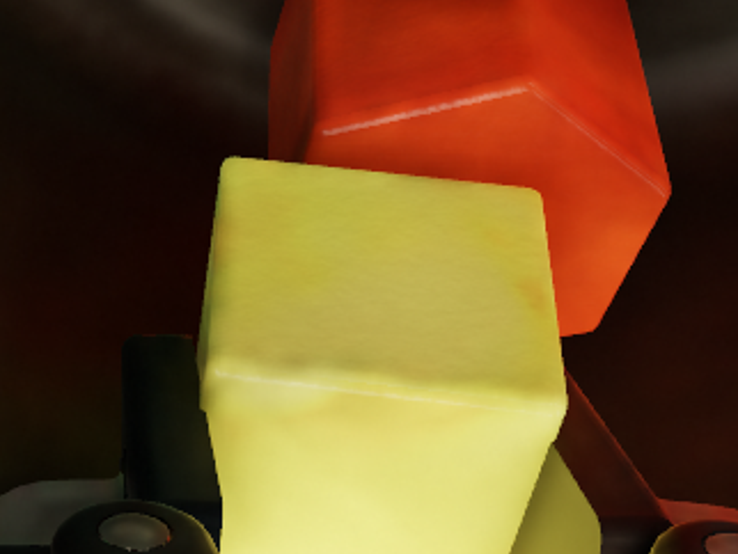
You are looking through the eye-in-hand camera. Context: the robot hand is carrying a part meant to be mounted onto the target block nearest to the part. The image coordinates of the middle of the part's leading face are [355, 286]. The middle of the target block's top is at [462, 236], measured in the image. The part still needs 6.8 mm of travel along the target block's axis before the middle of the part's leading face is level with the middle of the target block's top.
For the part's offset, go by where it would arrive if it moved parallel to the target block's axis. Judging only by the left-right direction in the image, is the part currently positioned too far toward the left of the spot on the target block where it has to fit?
Yes
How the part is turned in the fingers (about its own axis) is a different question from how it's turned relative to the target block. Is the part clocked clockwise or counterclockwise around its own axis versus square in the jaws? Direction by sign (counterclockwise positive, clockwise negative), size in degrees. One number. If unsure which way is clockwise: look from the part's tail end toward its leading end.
0
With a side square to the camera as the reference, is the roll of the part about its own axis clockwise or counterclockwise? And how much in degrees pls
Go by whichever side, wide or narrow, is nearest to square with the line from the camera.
clockwise, 9°
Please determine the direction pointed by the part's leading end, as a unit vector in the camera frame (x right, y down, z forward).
[0.11, -0.69, 0.72]
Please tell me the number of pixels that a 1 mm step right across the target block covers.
9.9
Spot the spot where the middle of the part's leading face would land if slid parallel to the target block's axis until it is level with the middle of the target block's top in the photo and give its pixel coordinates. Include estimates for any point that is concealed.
[353, 240]
